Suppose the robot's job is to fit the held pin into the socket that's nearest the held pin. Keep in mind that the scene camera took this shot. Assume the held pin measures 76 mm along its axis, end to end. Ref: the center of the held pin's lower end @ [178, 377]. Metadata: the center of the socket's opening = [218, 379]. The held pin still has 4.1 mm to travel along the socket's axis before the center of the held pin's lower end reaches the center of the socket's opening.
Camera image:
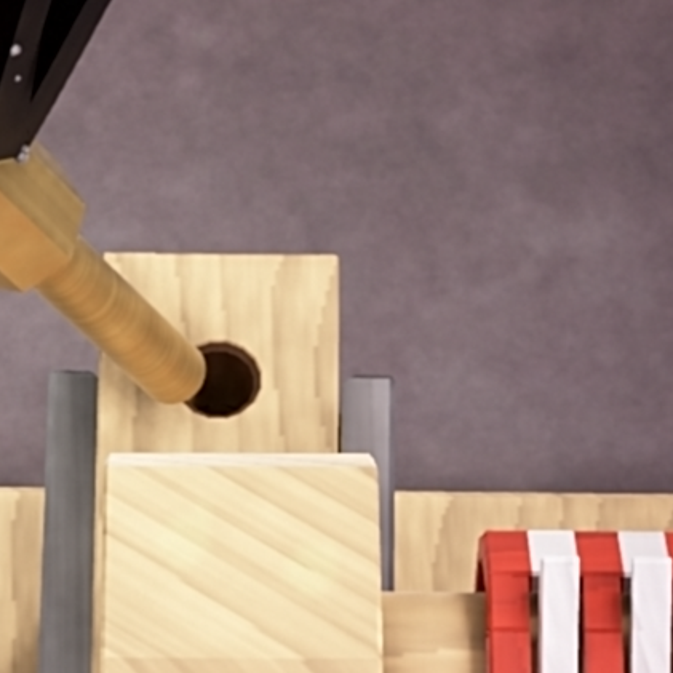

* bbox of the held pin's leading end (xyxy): [147, 345, 210, 408]
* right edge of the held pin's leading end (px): [210, 373]
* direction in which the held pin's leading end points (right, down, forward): [0.34, 0.28, 0.90]
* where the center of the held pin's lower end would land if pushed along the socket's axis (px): [178, 397]
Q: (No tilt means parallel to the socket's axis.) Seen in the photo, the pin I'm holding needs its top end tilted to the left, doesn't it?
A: No
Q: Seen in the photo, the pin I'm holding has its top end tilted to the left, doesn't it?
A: Yes
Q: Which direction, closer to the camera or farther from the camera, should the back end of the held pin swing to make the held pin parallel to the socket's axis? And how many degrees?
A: 7.8 deg farther
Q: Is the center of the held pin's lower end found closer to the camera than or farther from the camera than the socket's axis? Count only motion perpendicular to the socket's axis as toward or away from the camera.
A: closer
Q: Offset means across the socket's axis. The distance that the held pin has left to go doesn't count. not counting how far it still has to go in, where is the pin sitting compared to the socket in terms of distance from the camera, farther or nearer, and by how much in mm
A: nearer, 1.7 mm
